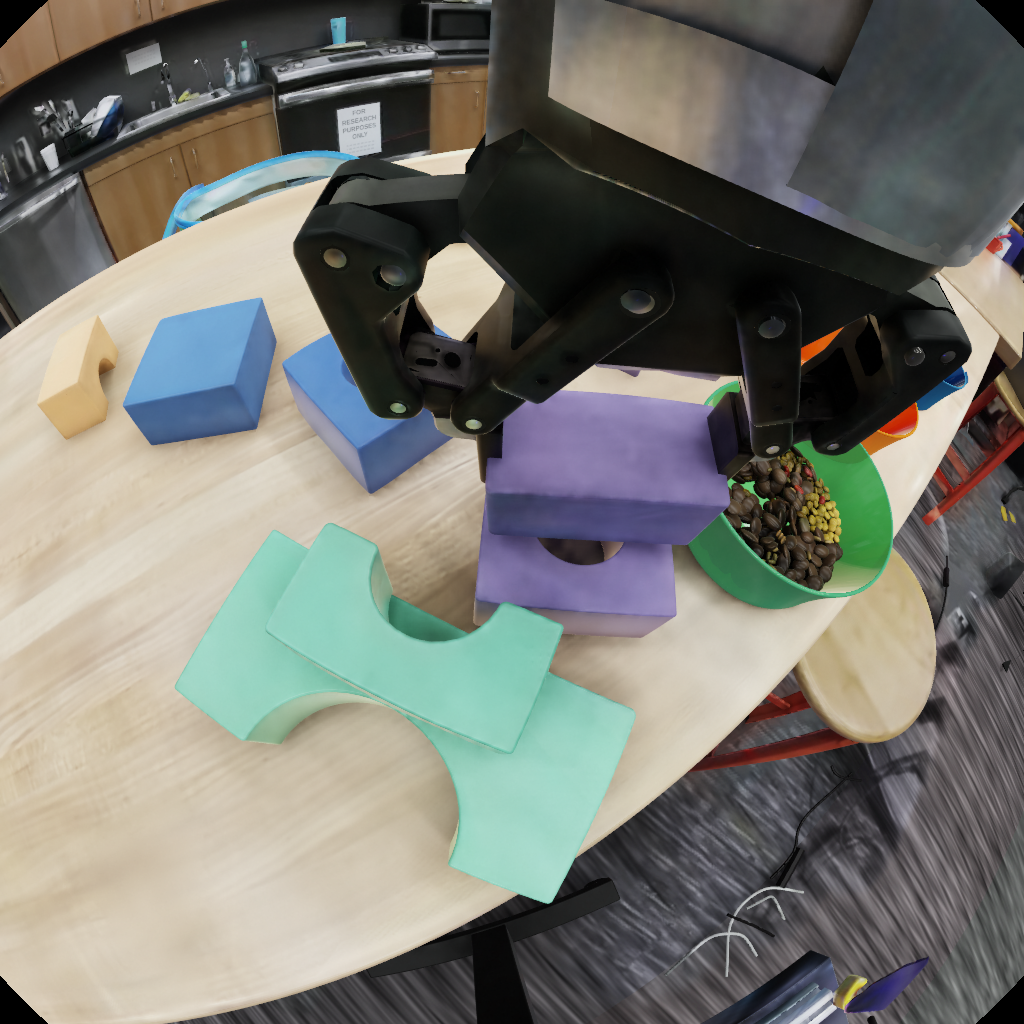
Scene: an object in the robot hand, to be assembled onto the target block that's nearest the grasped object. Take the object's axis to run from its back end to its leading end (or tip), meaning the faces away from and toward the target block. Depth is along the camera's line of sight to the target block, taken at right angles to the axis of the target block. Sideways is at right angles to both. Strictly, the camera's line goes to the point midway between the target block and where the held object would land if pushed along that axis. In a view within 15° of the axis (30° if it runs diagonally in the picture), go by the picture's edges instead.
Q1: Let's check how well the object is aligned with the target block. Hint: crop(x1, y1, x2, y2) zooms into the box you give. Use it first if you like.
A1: crop(370, 350, 800, 780)
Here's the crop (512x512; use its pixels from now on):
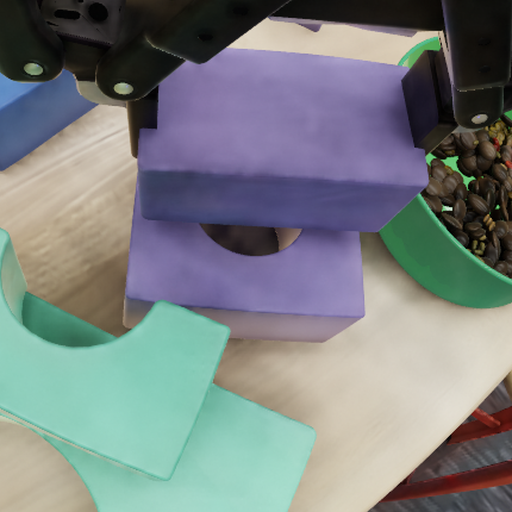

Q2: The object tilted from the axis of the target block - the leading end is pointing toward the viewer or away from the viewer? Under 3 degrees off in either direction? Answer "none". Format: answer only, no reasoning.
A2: away

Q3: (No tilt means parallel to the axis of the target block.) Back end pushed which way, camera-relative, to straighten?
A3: Away from the camera.

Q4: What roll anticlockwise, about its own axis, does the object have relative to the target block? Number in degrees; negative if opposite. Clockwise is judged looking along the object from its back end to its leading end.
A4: +2

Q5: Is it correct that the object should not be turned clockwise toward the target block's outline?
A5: No

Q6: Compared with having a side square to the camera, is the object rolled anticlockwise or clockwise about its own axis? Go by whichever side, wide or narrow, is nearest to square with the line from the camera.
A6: anticlockwise

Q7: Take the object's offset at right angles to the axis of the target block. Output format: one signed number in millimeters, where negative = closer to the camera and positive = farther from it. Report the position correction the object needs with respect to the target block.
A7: -6.0

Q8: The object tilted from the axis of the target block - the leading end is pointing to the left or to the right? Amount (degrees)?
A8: 0 degrees
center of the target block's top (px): (251, 200)
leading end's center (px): (264, 170)
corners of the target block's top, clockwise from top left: (145, 95), (348, 120), (367, 319), (122, 301)
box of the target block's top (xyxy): [122, 95, 367, 319]
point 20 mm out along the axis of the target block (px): (266, 168)
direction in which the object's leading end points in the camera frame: [-0.04, 0.39, 0.92]
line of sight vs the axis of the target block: 31 degrees
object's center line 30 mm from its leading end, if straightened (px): (290, 115)
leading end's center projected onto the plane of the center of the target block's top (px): (257, 185)
